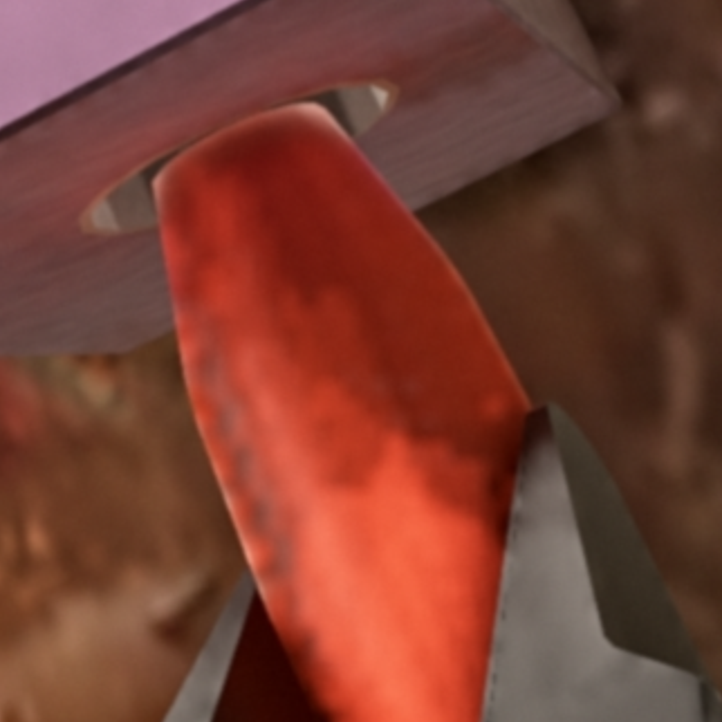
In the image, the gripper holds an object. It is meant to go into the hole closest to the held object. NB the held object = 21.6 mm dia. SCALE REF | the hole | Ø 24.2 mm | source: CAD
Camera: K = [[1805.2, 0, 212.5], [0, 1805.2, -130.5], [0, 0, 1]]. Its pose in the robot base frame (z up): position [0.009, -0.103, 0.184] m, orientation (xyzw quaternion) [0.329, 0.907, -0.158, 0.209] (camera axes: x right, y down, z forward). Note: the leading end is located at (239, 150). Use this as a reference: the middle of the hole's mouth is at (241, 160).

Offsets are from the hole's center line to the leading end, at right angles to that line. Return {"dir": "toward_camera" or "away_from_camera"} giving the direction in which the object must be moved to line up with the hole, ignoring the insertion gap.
{"dir": "away_from_camera"}
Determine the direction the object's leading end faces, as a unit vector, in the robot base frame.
[-0.15, -0.99, -0.04]
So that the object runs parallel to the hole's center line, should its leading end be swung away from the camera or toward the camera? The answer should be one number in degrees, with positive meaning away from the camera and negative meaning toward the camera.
-3
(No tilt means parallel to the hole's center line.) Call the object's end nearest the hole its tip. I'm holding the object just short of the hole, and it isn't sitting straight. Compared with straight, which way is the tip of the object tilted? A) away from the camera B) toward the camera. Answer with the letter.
A
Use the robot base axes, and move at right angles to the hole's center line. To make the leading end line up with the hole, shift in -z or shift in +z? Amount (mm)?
4.6 mm -z
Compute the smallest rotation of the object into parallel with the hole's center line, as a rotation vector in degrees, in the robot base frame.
[-2, 0, -2]
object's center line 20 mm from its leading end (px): (356, 408)
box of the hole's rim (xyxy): [91, 85, 386, 230]
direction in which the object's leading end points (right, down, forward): [-0.40, -0.82, 0.41]
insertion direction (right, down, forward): [-0.38, -0.85, 0.36]
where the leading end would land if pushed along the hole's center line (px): (237, 144)
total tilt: 3 degrees
